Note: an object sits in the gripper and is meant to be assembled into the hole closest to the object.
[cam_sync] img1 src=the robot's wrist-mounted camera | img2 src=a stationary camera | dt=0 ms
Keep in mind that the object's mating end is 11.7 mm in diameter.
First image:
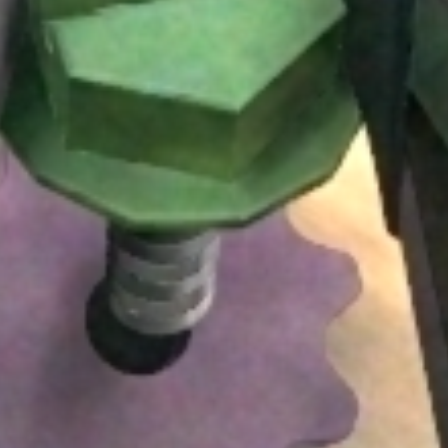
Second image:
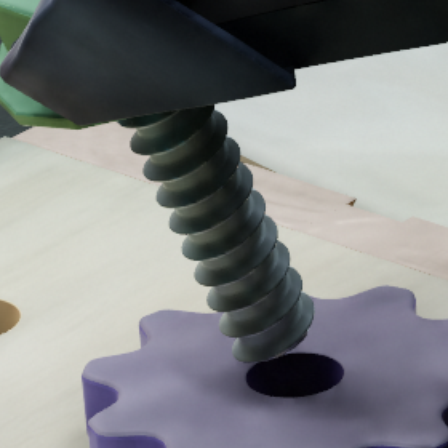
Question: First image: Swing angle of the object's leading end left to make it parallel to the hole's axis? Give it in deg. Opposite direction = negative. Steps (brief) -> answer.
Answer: Leading end at (154, 293)
50 mm back along its center line: (173, 30)
If it were straight, that would be at (279, 188)
The difference has a component of 92.8 px left
At about 11.41 px/mm, that's 92.8 / 11.41 = 8.1 mm
Its rear end leans asin(8.1 / 50) = 9° that way, so its leading end points right
So: +9
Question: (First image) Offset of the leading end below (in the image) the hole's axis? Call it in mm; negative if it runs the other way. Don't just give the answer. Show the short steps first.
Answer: Leading end at (154, 293), hole at (139, 320)
Gap along the axis ≈ 4.0 mm
Pushed straight in, it lands at (146, 299)
Its miss has a component of 20.8 px up in the image
Scale that way ≈ 9.07 px/mm
Offset = 20.8 / 9.07 = 2.3 mm
So: -2.3
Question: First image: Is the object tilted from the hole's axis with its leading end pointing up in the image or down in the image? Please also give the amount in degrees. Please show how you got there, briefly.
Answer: Leading end at (154, 293)
50 mm back along its center line: (173, 30)
If it were straight, that would be at (279, 188)
The difference has a component of 162.3 px up in the image
At about 11.32 px/mm, that's 162.3 / 11.32 = 14.3 mm
Its rear end leans asin(14.3 / 50) = 17° that way, so its leading end points down in the image
So: 17° down
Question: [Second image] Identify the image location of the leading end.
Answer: (274, 341)
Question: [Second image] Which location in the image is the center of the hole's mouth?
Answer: (294, 374)
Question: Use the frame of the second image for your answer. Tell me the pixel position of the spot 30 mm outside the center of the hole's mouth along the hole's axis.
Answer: (277, 151)
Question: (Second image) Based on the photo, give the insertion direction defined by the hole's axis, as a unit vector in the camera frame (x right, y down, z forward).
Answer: [0.05, 0.89, 0.45]
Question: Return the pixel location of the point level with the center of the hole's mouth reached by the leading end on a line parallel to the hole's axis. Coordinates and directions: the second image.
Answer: (277, 371)
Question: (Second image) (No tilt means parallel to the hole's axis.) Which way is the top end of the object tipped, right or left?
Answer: It's tipped left.
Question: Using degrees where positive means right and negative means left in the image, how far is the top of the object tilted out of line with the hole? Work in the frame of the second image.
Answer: -18°
